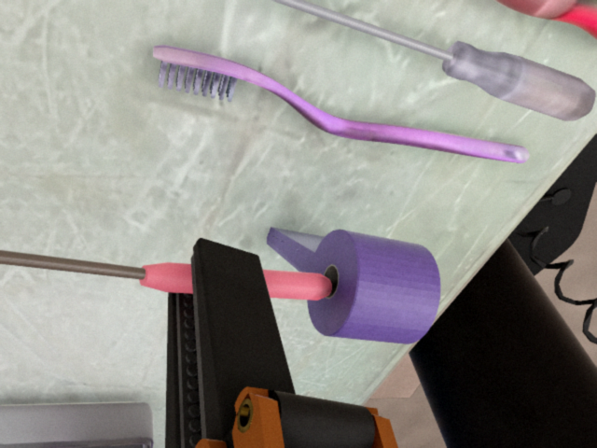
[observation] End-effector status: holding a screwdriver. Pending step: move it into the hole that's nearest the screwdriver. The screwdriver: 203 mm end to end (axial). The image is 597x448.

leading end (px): (325, 287)
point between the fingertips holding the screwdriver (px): (214, 278)
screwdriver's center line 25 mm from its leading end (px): (273, 282)
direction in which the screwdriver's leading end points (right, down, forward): [0.75, 0.14, 0.64]
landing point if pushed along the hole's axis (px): (332, 288)

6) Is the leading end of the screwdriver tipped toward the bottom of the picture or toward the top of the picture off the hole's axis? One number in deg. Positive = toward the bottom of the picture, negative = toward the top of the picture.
-2.1

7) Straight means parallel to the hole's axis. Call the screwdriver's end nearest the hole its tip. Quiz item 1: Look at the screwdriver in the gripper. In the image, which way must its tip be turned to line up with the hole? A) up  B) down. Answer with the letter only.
B

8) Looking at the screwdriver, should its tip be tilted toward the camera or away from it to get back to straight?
toward

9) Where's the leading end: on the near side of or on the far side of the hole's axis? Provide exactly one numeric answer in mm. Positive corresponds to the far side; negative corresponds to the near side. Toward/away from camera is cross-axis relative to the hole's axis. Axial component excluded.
-3

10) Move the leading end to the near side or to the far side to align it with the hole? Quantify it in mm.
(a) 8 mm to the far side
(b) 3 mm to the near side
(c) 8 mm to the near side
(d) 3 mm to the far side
d
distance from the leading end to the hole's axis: 3 mm
